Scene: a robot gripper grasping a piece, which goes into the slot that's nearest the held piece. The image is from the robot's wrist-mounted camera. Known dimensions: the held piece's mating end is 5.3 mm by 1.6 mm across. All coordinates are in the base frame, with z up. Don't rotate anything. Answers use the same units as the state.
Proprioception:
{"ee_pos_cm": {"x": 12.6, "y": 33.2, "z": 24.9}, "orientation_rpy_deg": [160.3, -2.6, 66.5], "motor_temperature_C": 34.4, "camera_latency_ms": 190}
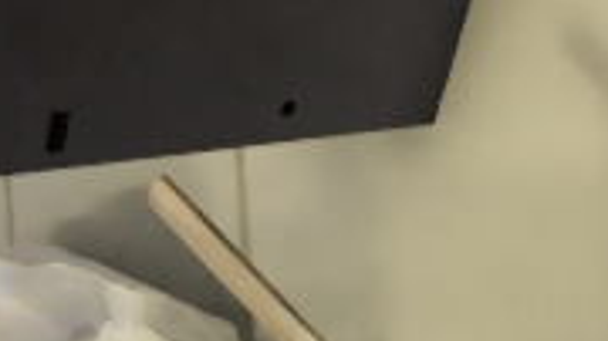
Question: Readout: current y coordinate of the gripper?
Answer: 33.2

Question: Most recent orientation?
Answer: [160.3, -2.6, 66.5]

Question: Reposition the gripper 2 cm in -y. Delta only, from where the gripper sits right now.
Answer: {"x": 0.0, "y": -2.0, "z": 0.0}
